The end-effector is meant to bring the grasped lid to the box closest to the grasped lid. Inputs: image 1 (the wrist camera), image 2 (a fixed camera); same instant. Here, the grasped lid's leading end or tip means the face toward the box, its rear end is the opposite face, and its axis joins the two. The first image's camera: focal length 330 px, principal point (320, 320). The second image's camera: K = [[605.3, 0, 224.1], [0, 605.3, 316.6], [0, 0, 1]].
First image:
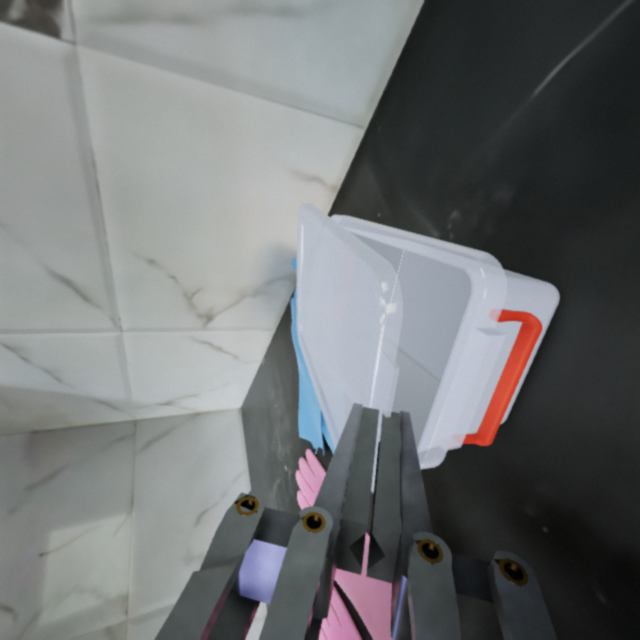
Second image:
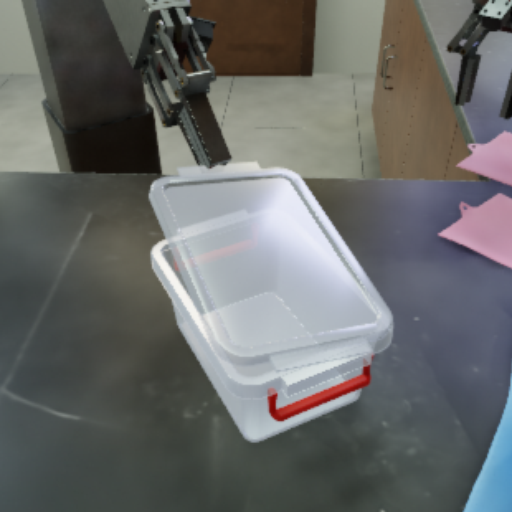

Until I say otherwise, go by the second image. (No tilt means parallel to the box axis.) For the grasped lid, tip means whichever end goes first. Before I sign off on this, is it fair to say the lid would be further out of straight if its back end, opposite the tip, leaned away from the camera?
No
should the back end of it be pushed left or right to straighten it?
left
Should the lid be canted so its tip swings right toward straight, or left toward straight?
Right
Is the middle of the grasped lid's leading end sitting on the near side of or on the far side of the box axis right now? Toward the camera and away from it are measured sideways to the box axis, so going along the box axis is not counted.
far side
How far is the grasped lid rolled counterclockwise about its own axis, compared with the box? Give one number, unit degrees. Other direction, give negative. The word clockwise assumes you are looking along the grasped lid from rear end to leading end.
-4
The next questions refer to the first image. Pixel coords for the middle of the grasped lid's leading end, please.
(331, 321)
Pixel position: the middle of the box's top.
(361, 318)
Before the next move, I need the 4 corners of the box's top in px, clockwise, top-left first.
(321, 211), (515, 265), (426, 497), (300, 339)
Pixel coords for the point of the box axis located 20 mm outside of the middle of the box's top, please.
(338, 318)
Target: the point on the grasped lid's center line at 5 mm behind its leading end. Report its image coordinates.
(324, 321)
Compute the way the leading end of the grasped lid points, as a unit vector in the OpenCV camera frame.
[0.97, -0.07, 0.22]
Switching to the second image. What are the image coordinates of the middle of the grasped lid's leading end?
(263, 255)
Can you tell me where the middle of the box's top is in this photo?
(262, 282)
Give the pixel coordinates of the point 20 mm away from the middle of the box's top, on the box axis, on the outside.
(262, 264)
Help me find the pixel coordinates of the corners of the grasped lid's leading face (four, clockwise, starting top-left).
(143, 184), (291, 172), (400, 336), (222, 372)
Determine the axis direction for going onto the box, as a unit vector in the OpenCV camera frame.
[0.05, 0.72, 0.69]
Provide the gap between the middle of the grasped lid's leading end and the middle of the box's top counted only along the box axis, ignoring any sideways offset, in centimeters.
2.69
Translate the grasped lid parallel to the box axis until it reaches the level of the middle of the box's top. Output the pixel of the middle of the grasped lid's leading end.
(263, 281)
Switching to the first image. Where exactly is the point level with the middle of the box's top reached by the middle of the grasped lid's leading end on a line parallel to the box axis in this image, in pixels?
(361, 321)
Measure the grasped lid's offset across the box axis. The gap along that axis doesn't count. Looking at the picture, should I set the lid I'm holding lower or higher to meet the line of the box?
higher
